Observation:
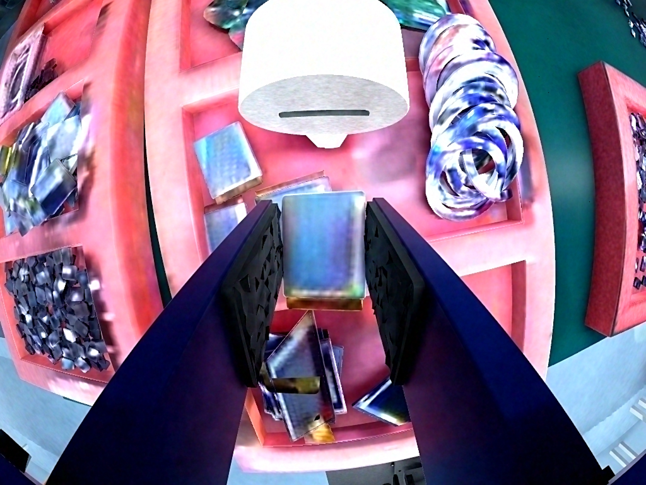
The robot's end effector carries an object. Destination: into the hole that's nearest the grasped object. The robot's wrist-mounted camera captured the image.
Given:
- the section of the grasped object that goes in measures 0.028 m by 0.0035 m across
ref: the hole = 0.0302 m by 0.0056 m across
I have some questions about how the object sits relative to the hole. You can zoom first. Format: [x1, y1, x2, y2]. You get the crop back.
[210, 70, 540, 400]
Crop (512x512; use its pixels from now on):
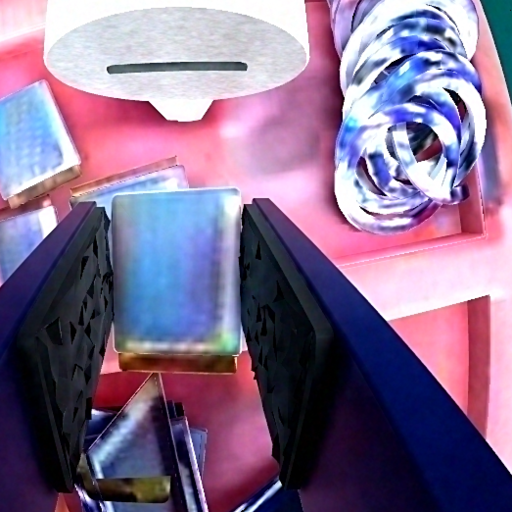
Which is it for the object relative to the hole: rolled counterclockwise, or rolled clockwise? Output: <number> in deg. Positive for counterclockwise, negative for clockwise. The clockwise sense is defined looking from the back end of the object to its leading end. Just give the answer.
-1
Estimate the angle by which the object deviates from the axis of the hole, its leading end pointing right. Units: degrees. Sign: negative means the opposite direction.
0
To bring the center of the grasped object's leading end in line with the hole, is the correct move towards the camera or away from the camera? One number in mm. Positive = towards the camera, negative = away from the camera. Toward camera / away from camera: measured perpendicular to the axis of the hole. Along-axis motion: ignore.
2.9
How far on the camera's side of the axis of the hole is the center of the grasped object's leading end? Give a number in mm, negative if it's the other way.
-2.9
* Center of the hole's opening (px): (176, 66)
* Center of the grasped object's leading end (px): (176, 187)
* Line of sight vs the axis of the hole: 69°
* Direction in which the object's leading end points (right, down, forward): [-0.01, -1.00, -0.09]
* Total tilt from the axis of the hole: 0°
